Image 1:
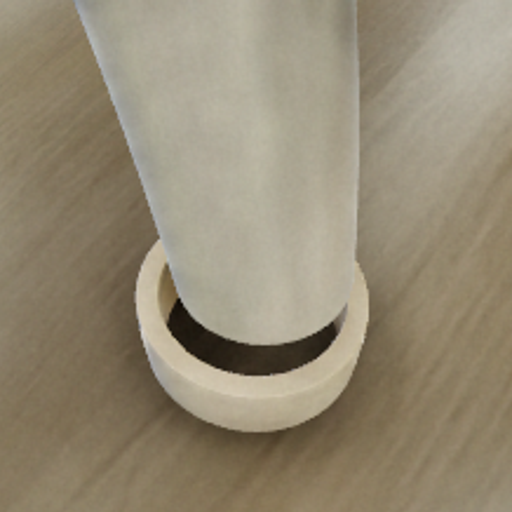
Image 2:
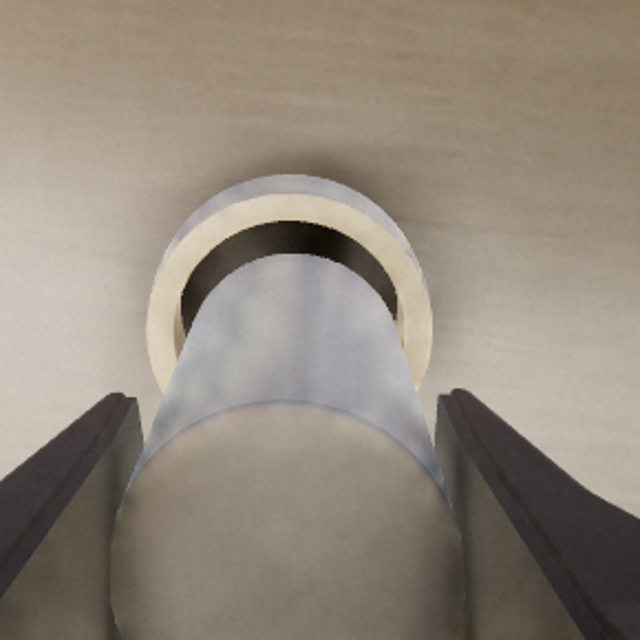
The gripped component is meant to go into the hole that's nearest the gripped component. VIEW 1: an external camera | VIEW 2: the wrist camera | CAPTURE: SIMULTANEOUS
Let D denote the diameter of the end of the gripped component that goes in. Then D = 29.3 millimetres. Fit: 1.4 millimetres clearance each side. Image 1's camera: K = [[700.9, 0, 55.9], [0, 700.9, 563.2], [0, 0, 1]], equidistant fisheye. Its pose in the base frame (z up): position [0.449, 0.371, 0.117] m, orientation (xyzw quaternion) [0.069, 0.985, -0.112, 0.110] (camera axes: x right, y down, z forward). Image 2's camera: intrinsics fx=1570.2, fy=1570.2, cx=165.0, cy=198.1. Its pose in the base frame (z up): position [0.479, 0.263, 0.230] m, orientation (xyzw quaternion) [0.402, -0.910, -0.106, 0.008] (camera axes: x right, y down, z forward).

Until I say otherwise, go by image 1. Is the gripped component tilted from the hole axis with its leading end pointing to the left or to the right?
right

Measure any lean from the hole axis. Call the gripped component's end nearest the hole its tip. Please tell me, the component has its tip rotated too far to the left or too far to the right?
Too far to the right.

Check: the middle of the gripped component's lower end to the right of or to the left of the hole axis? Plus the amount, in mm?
right, 1.8 mm

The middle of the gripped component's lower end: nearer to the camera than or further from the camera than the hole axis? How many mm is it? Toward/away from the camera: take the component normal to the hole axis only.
nearer, 0.2 mm

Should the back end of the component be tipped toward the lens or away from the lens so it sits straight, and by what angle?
Toward the lens, 2°
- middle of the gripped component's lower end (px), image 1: (264, 271)
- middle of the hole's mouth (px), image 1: (252, 291)
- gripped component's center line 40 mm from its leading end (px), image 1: (236, 76)
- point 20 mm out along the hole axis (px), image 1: (253, 217)
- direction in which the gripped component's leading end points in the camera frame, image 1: [0.31, 0.24, 0.92]
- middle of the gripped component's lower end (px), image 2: (293, 357)
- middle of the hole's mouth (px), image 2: (288, 333)
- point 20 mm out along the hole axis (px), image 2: (289, 376)
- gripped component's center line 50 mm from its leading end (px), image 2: (291, 454)
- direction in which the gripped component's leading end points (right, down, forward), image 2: [0.09, -0.11, 0.99]
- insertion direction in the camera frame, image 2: [0.07, -0.20, 0.98]
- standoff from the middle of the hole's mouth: 6.3 mm
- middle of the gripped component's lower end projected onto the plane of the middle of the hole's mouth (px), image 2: (293, 344)
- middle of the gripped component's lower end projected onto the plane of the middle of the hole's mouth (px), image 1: (263, 292)
